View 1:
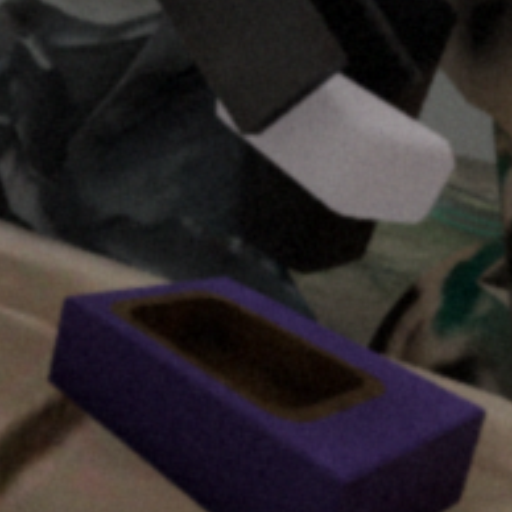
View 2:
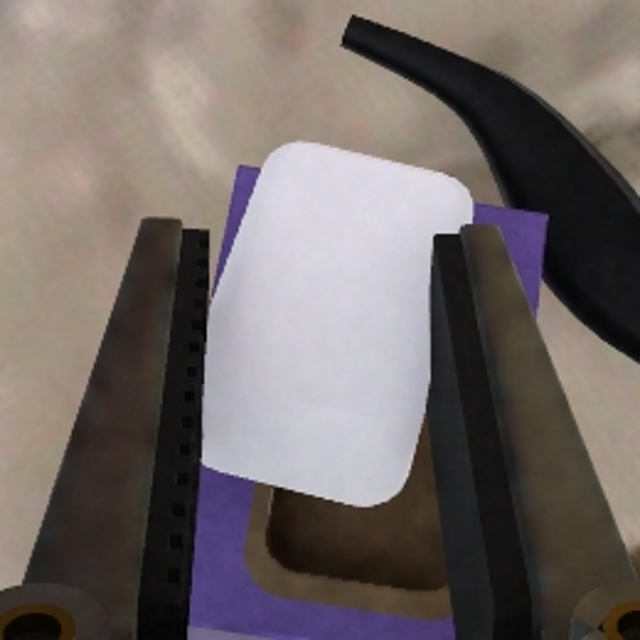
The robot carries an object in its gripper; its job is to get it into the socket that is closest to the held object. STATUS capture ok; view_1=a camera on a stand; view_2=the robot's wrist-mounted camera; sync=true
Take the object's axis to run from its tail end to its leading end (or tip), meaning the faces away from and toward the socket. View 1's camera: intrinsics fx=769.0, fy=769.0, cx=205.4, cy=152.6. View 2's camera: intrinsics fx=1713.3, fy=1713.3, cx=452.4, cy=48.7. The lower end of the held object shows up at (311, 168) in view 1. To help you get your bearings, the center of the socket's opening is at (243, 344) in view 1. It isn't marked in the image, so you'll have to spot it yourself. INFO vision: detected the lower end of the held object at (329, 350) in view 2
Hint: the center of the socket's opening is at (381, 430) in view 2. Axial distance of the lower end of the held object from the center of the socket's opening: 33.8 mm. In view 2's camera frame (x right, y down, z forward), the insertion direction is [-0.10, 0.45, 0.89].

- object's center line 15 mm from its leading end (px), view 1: (348, 96)
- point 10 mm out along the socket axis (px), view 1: (255, 294)
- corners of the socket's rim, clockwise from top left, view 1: (117, 309), (213, 295), (375, 382), (284, 414)
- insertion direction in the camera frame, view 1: [-0.21, 0.96, 0.15]
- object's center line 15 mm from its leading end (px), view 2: (336, 280)
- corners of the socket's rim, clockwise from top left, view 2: (309, 276), (495, 305), (458, 597), (257, 566)
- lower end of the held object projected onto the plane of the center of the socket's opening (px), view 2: (320, 424)
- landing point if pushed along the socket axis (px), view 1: (269, 337)

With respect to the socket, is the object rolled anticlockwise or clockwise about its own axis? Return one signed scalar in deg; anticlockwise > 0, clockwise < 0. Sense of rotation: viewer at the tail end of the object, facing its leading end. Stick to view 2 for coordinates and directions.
-6.4

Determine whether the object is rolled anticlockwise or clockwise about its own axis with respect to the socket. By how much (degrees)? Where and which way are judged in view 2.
clockwise, 6.4 deg

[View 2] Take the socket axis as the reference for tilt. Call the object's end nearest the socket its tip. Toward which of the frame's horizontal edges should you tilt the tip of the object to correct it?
Toward the top edge

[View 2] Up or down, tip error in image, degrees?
Down 14.6°

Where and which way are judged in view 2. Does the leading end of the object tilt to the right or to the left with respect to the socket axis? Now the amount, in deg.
left, 0.4 deg

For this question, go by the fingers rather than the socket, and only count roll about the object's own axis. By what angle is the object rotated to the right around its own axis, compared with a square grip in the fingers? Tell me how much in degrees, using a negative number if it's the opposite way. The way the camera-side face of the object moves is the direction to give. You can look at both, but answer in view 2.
-15.1
